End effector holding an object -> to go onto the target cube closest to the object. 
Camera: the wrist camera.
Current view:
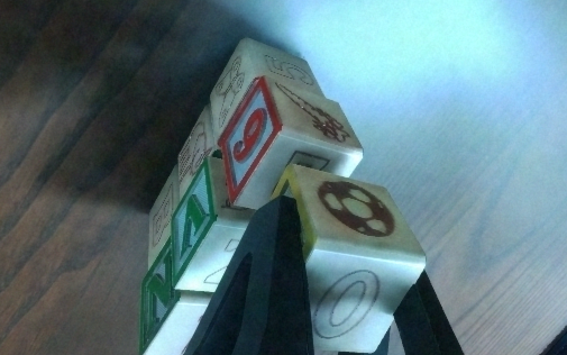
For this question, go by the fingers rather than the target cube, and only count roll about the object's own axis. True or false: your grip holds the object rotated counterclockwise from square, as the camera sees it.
True
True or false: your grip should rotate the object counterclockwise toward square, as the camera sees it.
False
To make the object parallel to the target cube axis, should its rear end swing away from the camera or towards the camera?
Away
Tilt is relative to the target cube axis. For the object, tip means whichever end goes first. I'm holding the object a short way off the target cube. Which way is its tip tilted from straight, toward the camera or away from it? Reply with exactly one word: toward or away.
away
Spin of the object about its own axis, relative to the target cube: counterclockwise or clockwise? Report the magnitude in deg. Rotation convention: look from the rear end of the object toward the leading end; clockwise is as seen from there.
Counterclockwise, 4°
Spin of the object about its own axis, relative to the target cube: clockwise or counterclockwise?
Counterclockwise
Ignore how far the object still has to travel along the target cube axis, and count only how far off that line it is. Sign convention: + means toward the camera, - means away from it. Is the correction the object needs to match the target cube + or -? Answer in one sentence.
The correction is +.
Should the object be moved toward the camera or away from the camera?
toward the camera
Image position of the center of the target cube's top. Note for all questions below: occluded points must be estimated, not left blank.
(300, 180)
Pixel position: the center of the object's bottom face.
(315, 216)
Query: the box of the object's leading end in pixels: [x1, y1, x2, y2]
[242, 159, 383, 266]
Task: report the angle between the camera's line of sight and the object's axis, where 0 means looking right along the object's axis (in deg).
42°
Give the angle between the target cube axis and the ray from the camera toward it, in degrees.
45°
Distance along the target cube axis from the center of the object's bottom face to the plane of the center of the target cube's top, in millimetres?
11.2 mm
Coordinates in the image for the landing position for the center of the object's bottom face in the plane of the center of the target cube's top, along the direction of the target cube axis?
(305, 188)
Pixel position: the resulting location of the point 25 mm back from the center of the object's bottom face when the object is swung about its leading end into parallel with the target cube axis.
(343, 295)
